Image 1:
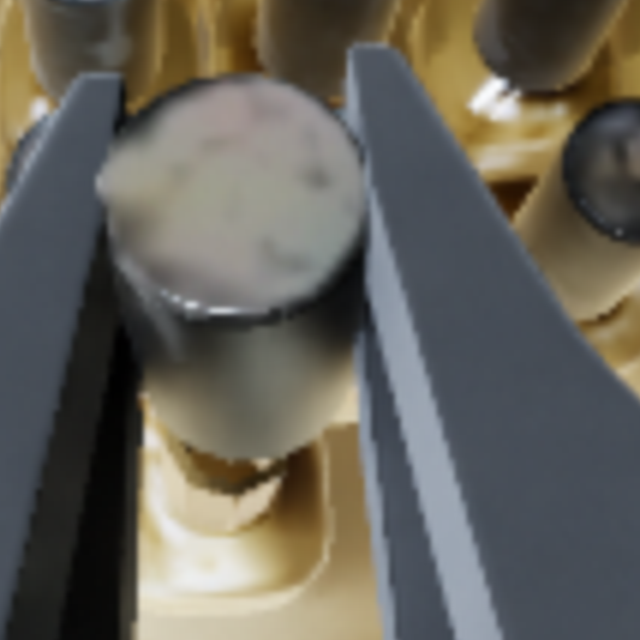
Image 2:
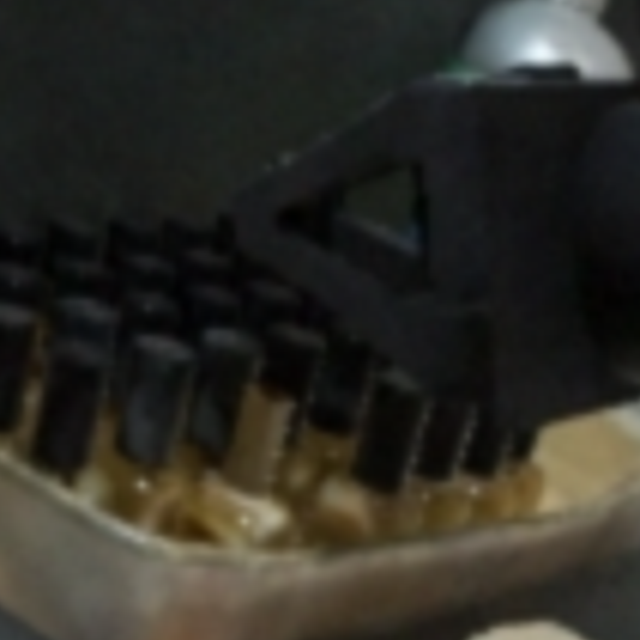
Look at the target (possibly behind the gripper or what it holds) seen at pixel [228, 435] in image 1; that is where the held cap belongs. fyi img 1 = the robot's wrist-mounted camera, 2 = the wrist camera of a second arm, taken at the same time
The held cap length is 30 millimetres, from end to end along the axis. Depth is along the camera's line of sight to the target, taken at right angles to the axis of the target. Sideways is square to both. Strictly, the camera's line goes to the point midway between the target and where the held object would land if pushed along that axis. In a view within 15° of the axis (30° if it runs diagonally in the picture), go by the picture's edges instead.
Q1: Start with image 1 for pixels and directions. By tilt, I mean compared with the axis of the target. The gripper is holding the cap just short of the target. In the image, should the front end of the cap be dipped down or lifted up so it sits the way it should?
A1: up

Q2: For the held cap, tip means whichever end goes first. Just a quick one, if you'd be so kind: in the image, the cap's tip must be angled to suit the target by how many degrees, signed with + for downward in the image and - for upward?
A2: -5°

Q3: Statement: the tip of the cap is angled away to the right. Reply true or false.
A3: true

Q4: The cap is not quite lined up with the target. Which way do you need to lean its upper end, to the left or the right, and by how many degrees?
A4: To the right, 5°
